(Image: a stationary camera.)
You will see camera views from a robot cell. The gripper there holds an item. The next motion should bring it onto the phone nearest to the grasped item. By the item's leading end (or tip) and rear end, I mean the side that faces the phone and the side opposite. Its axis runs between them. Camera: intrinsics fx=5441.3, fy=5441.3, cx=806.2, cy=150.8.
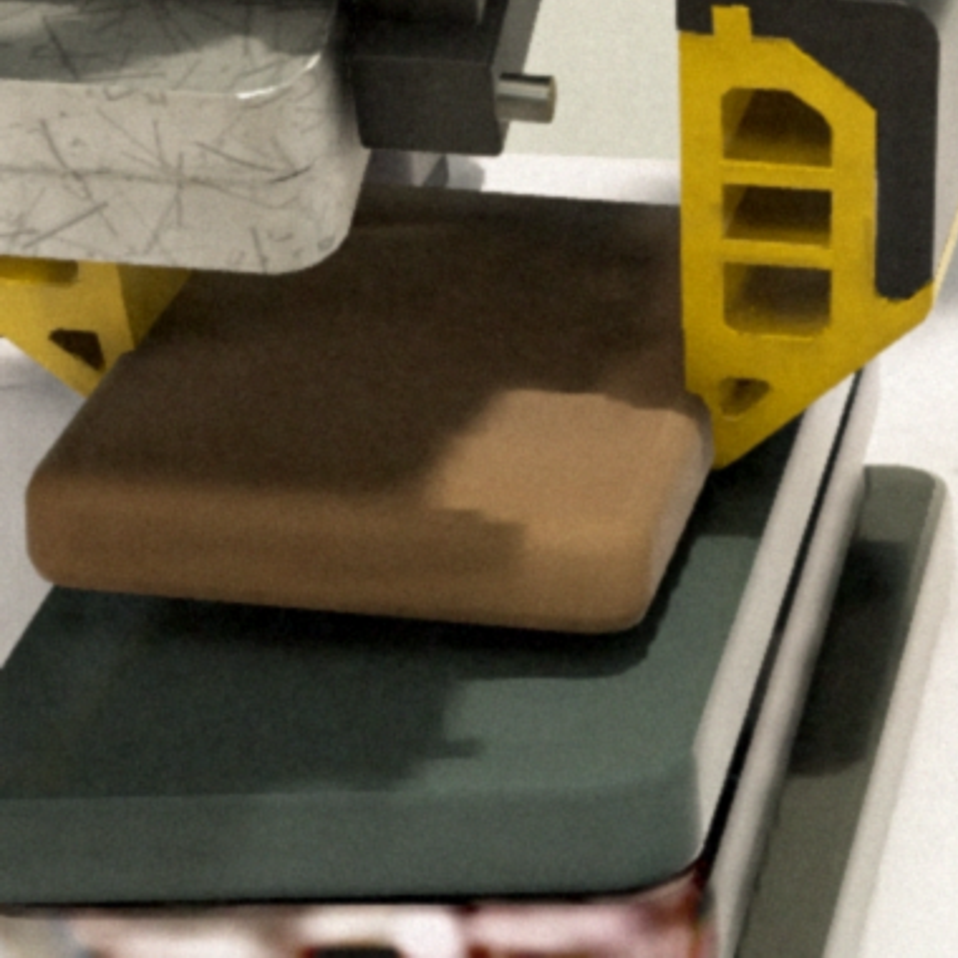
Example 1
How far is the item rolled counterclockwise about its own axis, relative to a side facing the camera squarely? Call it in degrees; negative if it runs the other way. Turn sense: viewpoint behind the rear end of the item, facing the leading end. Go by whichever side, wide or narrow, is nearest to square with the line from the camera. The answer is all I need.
-12
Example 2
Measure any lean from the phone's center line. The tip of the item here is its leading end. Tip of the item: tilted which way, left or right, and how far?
5° to the left
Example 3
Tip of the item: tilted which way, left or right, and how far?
5° to the left
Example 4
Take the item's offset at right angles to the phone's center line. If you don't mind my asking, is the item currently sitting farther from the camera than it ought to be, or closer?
closer
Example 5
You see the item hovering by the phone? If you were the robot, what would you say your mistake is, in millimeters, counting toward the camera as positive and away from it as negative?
+6.0 mm
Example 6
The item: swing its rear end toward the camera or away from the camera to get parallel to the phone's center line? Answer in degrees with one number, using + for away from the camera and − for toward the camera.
1
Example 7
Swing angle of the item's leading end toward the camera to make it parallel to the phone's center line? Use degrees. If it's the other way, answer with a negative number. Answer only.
1
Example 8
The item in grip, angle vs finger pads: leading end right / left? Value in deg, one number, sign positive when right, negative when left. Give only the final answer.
0
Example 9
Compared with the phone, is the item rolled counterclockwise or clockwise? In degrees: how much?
1° clockwise
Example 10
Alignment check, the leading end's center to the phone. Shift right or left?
right
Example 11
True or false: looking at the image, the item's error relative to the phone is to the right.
False
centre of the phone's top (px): x=445, y=475
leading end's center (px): x=429, y=440
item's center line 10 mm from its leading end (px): x=428, y=351
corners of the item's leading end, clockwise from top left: x=254, y=266, x=786, y=304, x=636, y=646, x=17, y=596
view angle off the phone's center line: 68°
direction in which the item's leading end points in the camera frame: [-0.02, 0.94, 0.33]
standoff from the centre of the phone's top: 6.6 mm
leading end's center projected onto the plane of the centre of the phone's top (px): x=435, y=498
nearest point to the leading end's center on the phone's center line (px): x=439, y=418
